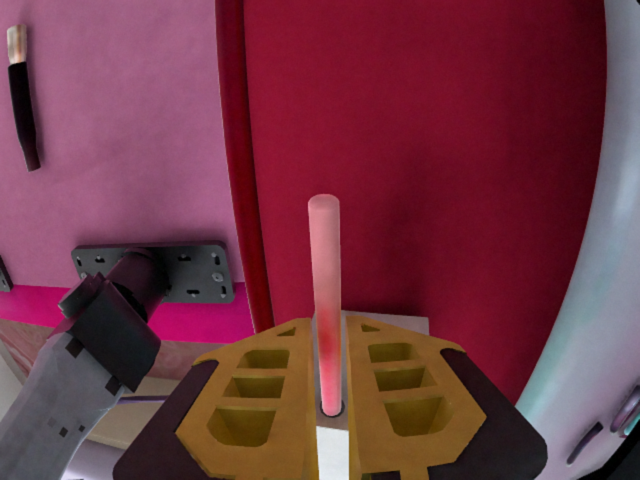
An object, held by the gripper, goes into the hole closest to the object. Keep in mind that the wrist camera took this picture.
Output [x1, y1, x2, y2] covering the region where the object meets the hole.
[270, 330, 380, 440]
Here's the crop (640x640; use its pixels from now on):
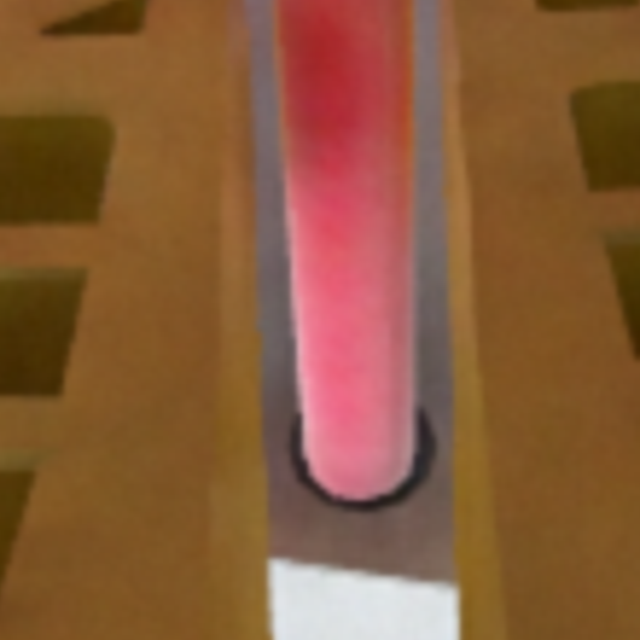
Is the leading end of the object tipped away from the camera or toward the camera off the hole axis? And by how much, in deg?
Away, 1 degree
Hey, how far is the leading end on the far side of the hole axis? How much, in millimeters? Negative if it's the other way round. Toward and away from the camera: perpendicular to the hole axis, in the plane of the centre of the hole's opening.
-2.4
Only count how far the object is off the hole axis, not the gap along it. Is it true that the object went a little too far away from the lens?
No
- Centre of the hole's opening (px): (362,445)
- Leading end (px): (360,455)
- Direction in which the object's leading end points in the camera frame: [0.05, 0.88, 0.47]
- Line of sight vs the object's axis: 32 degrees
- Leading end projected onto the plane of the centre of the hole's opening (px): (360,475)
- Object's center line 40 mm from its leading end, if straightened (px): (347,12)
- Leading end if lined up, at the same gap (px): (361,426)
